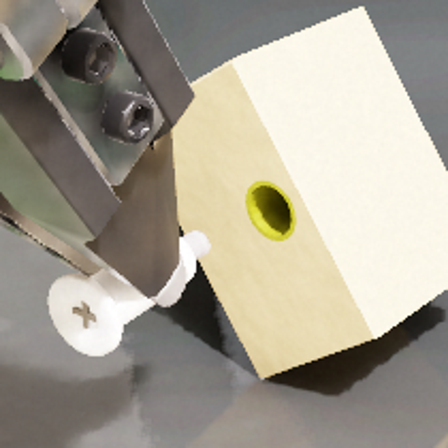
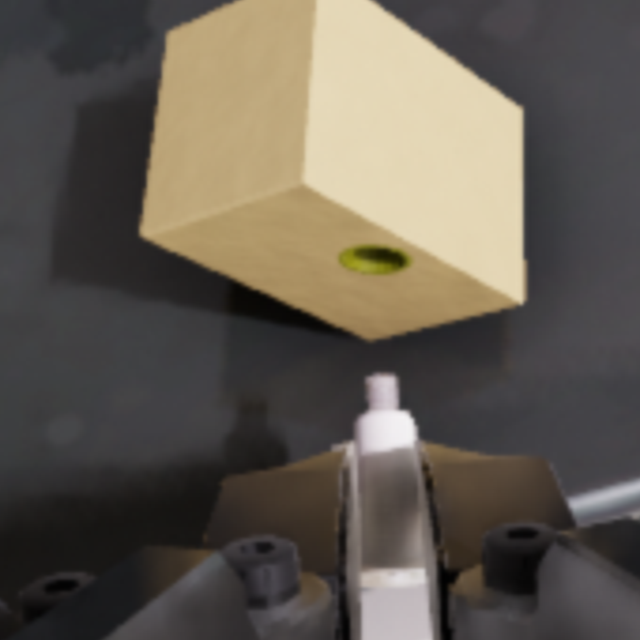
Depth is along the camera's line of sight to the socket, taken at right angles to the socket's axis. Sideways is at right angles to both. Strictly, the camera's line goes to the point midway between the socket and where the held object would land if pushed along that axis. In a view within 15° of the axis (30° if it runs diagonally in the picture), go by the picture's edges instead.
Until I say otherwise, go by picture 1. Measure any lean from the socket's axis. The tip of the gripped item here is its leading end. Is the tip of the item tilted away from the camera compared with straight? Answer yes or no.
yes
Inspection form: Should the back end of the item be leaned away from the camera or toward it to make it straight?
The back end should be leaned 4° away from the camera.
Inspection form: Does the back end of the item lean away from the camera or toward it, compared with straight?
The back end leans 4° toward the camera.
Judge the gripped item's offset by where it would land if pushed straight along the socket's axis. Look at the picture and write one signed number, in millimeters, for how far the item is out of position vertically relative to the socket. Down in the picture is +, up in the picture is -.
-1 mm
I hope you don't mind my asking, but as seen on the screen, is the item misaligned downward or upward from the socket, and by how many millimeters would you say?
Upward, 1 mm
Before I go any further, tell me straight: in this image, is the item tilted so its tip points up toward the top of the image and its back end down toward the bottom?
Yes
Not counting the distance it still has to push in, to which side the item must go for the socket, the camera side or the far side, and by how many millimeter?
To the far side, 3 mm.
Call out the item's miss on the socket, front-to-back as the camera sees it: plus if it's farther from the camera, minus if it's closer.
-3 mm
